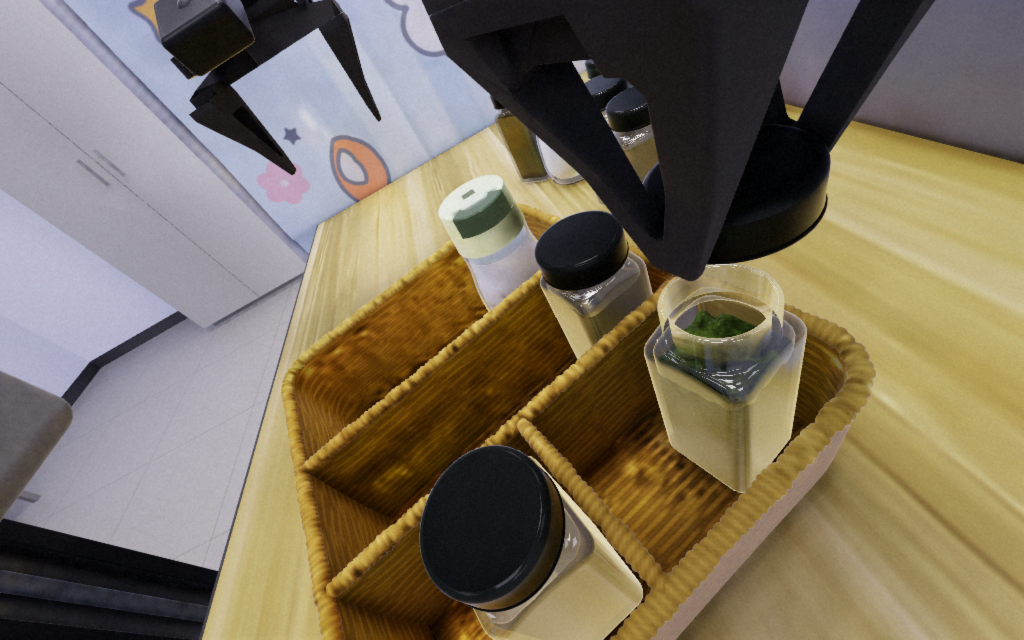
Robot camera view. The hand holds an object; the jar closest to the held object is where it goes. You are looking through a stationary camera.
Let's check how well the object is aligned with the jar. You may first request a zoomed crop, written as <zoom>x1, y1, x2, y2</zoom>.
<zoom>540, 90, 860, 410</zoom>
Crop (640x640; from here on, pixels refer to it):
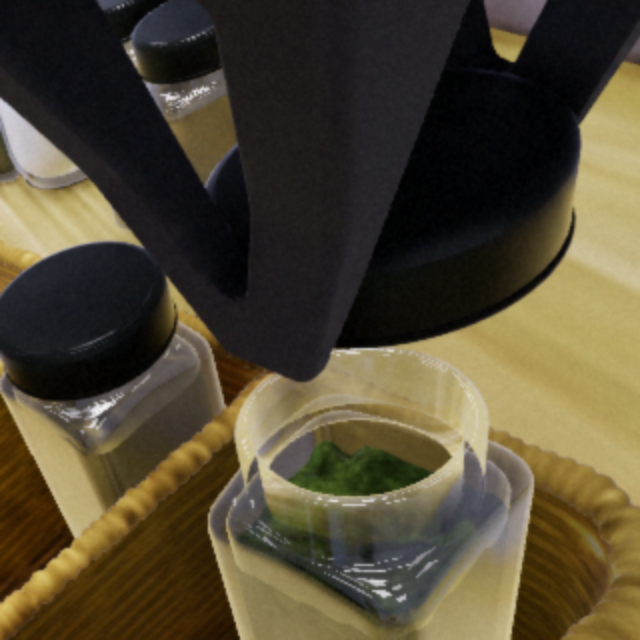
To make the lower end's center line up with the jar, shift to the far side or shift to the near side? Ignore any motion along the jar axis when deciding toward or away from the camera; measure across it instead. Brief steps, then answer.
Lower end at (374, 242), jar at (352, 418)
Gap along the axis ≈ 32.5 mm
Pushed straight on, it lands at (382, 403)
Its miss has a component of 12.8 px to the far side
Scale that way ≈ 4.38 px/mm
Offset = 12.8 / 4.38 = 2.9 mm
So: Near side
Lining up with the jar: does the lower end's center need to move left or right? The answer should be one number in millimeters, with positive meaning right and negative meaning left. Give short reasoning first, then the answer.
Lower end at (374, 242), jar at (352, 418)
Gap along the axis ≈ 32.5 mm
Pushed straight on, it lands at (382, 403)
Its miss has a component of 31.6 px right
Scale that way ≈ 6.83 px/mm
Offset = 31.6 / 6.83 = 4.6 mm
So: -4.6
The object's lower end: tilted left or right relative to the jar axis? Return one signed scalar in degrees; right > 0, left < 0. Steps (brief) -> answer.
Lower end at (374, 242)
10 mm back along its center line: (371, 179)
If it were straight, that would be at (371, 179)
The difference has a component of 0.3 px left
At about 8.87 px/mm, that's 0.3 / 8.87 = 0.0 mm
Its top leans asin(0.0 / 10) = 0° that way
So: 0
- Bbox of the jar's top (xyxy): [234, 341, 488, 508]
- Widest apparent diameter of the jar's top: 254 px
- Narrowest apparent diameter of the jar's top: 166 px
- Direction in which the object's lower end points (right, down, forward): [0.40, 0.64, 0.65]
